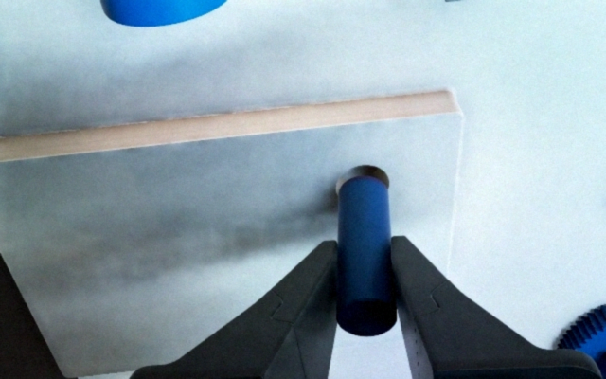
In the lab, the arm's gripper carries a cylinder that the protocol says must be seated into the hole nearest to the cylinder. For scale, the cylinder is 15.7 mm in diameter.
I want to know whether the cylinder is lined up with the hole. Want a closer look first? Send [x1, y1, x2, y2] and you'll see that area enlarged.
[270, 130, 490, 350]
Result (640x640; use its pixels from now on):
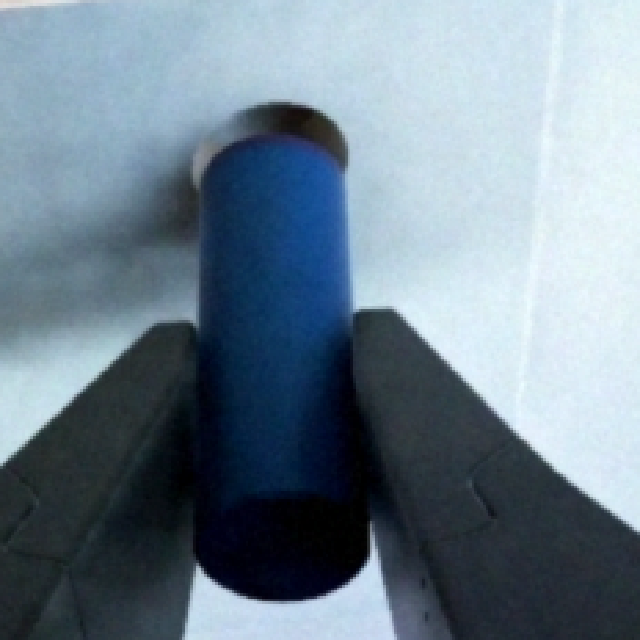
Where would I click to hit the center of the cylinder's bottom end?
[272, 187]
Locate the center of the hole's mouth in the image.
[270, 165]
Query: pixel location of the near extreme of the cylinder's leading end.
[258, 131]
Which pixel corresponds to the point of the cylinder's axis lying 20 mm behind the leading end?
[275, 319]
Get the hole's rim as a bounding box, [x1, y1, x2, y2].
[194, 103, 346, 224]
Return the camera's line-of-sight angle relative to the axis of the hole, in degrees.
40
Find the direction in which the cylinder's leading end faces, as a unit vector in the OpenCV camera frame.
[0.05, -0.65, 0.75]
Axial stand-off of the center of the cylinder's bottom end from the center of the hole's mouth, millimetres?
3.1 mm
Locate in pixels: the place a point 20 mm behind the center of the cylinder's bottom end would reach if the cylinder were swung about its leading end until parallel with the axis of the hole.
[304, 314]
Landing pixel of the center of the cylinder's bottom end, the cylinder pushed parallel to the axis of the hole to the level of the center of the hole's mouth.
[268, 168]
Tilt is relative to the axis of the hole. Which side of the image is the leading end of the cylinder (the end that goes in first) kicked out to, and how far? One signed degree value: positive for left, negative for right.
-8°
